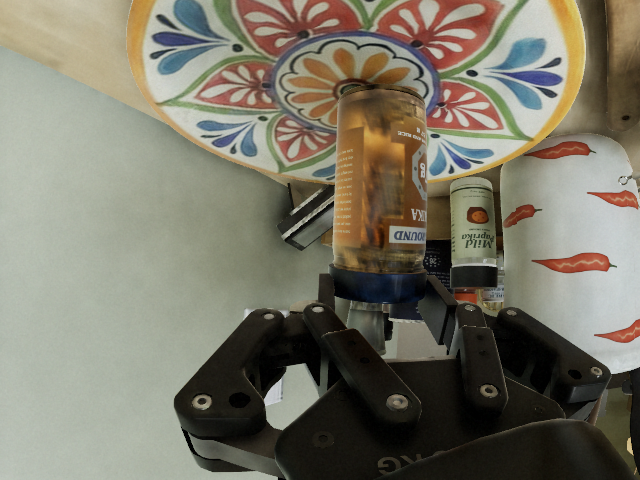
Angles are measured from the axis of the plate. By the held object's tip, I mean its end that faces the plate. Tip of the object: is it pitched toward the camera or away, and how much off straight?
Toward, 13°
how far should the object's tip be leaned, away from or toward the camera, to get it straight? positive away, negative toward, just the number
+13°
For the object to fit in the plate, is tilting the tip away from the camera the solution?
Yes
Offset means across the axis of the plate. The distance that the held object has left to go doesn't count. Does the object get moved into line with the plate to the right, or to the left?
left
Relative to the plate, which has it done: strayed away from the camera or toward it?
toward
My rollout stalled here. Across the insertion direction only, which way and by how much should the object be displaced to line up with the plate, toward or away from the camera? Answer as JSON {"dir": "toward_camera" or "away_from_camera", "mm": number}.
{"dir": "away_from_camera", "mm": 8}
